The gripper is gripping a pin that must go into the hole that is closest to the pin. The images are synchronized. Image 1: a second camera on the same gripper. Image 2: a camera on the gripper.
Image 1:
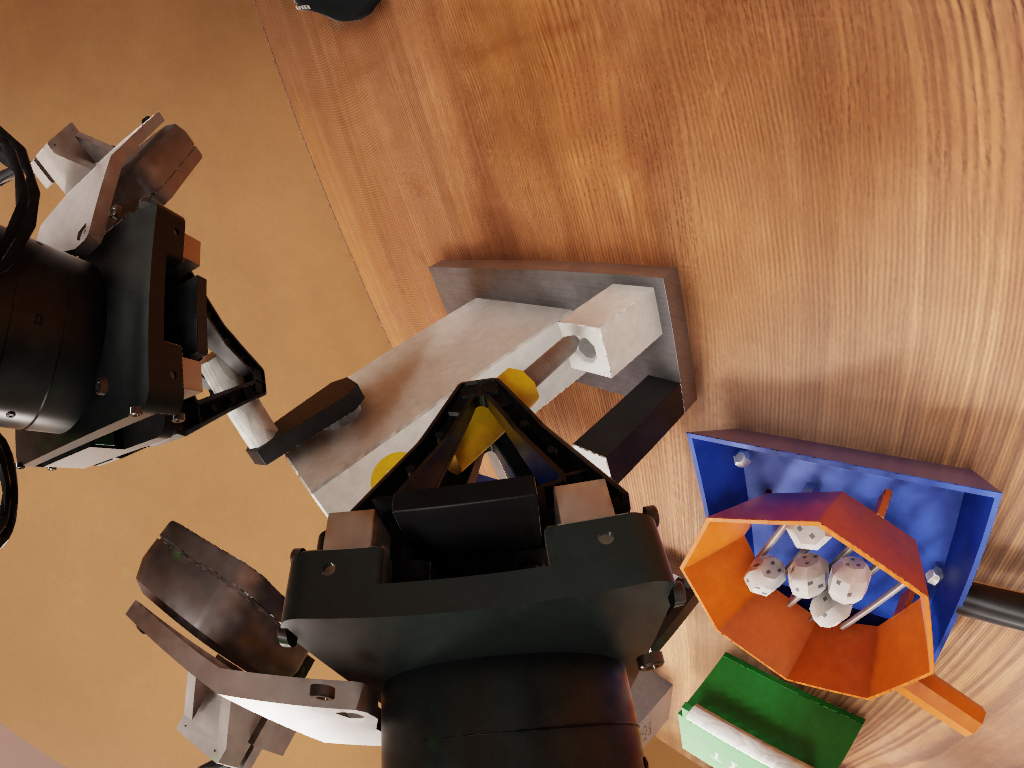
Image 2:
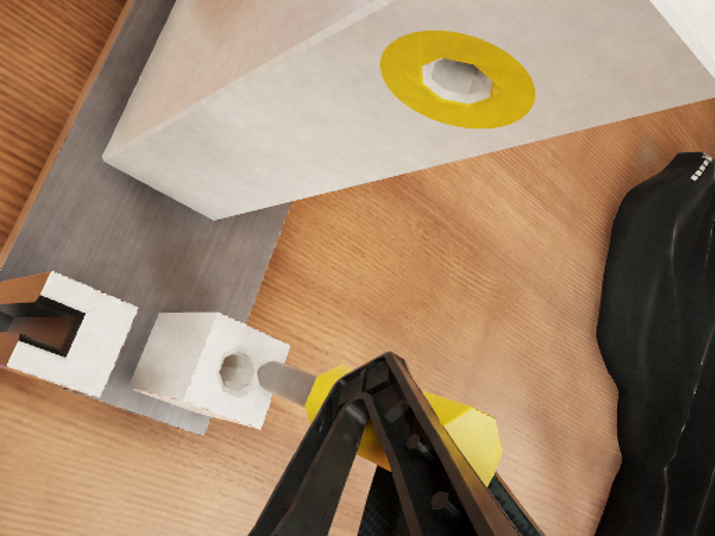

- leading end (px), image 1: (575, 339)
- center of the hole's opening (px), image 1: (584, 349)
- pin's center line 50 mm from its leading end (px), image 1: (497, 407)
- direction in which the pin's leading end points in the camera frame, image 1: [0.63, -0.55, 0.55]
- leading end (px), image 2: (263, 372)
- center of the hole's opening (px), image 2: (240, 371)
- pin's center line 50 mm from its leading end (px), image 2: (374, 417)
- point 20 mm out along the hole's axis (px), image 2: (279, 376)
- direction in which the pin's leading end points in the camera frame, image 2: [-0.57, -0.06, 0.82]
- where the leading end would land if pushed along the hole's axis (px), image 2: (260, 372)
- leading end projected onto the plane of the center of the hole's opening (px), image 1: (577, 337)
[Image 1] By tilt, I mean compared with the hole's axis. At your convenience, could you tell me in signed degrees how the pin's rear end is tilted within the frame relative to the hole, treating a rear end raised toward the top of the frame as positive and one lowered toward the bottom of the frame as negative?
-3.7°
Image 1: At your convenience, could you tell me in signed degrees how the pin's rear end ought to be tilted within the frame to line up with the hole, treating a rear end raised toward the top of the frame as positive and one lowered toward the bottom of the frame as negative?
+3.7°
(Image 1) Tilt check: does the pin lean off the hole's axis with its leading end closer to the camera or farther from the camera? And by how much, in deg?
farther, 6.3 degrees
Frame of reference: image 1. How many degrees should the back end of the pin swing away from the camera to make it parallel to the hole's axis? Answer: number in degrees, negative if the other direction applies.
6.3
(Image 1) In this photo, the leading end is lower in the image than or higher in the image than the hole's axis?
higher
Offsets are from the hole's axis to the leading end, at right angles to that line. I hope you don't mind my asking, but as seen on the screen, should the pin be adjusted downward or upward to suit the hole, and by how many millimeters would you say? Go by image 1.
Downward, 6 mm
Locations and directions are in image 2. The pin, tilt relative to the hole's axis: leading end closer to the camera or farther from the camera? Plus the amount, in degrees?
farther, 1.3 degrees
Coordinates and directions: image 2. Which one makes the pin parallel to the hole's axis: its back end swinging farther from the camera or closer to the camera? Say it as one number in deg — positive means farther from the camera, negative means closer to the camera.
1.3
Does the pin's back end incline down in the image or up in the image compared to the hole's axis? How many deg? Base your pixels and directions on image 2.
down, 7.2 degrees
